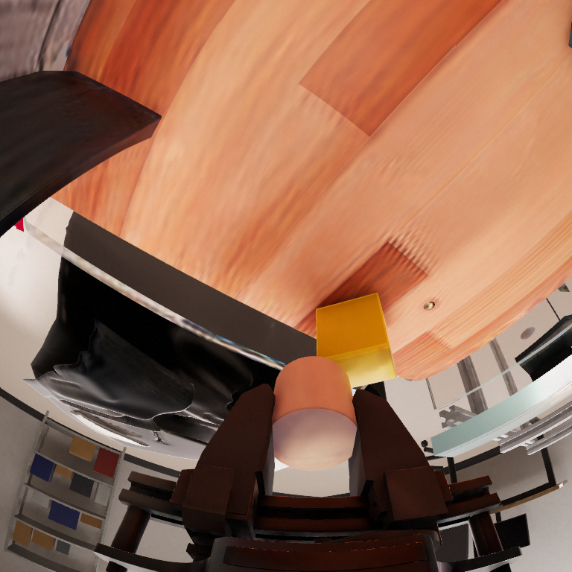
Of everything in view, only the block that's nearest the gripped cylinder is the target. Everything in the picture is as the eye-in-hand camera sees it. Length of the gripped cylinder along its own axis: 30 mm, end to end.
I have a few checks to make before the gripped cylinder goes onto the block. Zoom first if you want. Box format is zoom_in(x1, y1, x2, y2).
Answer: zoom_in(150, 302, 420, 572)
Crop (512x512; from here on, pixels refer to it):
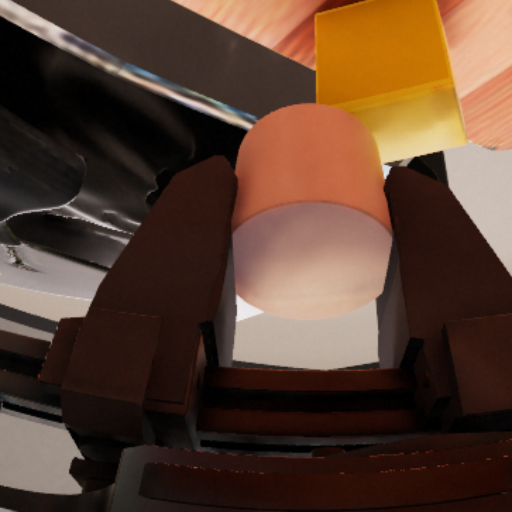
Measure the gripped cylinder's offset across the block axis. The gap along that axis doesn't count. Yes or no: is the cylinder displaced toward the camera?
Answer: Yes
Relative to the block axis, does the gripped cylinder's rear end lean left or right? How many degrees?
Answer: 3.0° right
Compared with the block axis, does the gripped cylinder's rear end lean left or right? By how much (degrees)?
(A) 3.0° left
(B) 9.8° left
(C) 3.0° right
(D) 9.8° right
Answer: C
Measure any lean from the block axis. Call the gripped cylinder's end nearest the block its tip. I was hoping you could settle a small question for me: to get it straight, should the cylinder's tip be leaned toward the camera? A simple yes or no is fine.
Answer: Yes
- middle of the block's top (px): (398, 132)
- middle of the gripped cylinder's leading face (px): (308, 162)
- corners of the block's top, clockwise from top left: (314, 115), (454, 82), (469, 146), (351, 171)
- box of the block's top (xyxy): [314, 82, 469, 171]
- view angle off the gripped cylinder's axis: 35.6°
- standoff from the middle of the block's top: 0.009 m
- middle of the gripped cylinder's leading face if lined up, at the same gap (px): (402, 167)
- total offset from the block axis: 0.020 m
